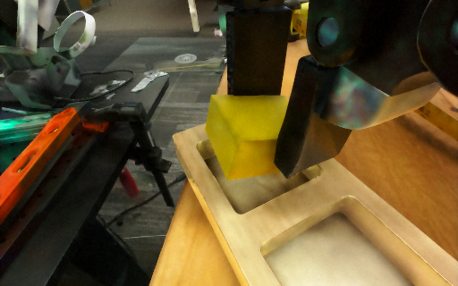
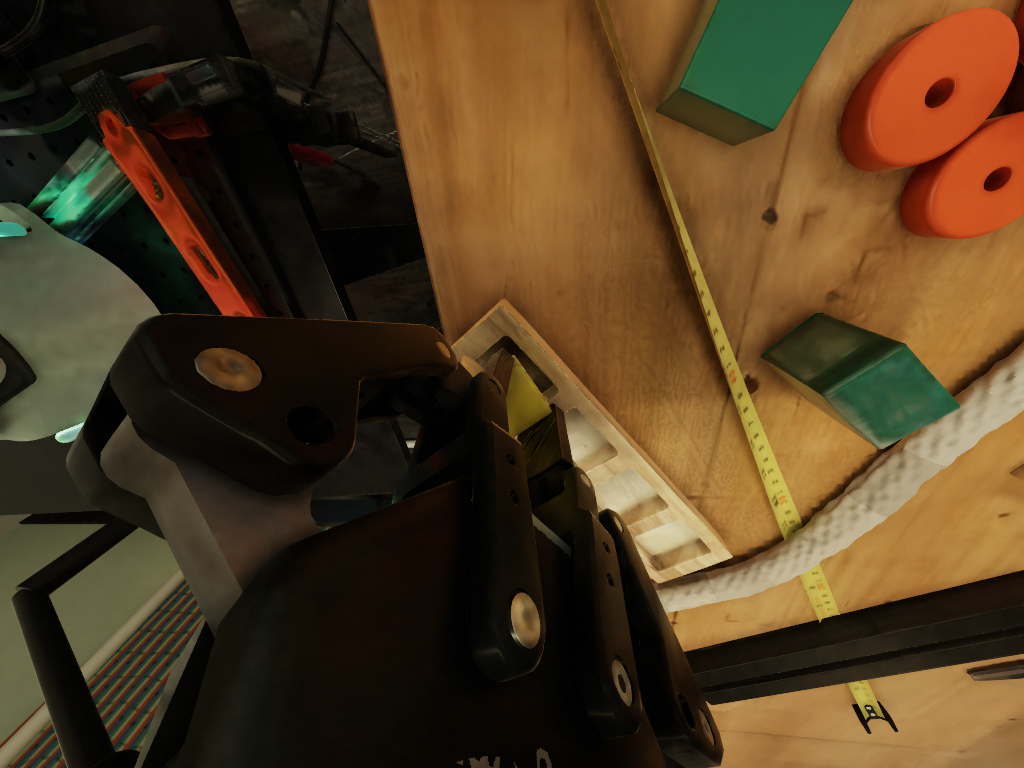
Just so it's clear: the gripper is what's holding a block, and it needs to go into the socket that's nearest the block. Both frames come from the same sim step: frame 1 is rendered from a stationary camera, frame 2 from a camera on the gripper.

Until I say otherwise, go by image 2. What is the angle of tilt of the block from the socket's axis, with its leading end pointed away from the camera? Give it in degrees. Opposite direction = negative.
12
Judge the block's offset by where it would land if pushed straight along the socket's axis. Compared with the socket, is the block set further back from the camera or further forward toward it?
Further back
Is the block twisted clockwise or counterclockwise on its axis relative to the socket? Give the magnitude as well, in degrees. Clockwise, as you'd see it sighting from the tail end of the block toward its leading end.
clockwise, 8 degrees
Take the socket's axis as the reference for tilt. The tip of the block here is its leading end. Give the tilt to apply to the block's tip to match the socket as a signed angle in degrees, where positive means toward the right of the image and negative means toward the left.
+9°
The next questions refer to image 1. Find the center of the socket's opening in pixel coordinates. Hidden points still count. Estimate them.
(255, 157)
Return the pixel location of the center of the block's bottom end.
(253, 148)
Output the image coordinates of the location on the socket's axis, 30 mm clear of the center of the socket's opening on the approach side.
(258, 94)
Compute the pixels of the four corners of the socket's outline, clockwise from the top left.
(194, 145), (267, 117), (326, 172), (238, 217)
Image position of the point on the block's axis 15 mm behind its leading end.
(264, 115)
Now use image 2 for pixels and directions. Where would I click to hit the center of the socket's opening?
(505, 386)
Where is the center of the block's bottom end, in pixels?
(502, 396)
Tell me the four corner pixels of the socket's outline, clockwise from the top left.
(451, 381), (506, 333), (561, 391), (504, 430)
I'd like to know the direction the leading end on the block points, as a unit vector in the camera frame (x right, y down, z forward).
[-0.10, -0.32, 0.94]
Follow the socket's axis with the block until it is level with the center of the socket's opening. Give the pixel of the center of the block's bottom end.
(504, 389)
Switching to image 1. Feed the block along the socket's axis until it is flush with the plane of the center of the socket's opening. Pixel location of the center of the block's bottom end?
(253, 160)
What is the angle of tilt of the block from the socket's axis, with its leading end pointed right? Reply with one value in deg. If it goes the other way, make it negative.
-13
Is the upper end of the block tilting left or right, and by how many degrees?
Right, 13 degrees
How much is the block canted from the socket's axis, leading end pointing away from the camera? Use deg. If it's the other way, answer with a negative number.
-8
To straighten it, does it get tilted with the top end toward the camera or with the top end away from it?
Top toward
